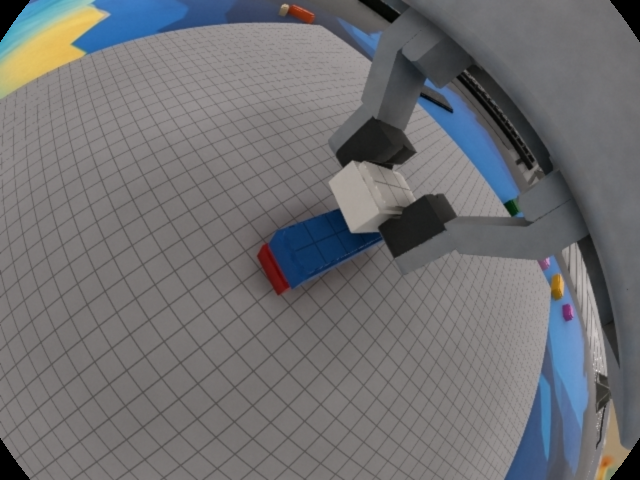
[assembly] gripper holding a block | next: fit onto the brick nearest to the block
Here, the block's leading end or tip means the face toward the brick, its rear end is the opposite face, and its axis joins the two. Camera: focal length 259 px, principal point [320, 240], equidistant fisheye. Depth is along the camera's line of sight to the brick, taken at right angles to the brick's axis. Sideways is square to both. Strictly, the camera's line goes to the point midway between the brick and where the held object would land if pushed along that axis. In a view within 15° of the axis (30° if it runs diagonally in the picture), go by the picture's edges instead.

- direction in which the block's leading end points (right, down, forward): [-0.62, 0.46, 0.64]
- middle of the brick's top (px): [355, 225]
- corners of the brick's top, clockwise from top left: [282, 229], [387, 191], [407, 223], [307, 274]
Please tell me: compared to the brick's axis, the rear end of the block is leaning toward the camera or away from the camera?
away
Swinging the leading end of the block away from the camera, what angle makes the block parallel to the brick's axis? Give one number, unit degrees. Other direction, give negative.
+16
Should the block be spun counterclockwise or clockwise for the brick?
Counterclockwise
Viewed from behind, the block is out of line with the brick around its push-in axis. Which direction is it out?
Clockwise
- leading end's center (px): [365, 208]
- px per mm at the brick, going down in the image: 3.2
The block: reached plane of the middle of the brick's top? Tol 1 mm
no
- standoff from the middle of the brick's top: 7.4 mm
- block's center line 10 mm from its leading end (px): [390, 189]
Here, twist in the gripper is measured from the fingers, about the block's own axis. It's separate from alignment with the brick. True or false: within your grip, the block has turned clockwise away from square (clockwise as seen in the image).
True
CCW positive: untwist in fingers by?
+8°
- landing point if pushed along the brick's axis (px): [352, 220]
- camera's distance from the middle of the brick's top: 8.1 cm
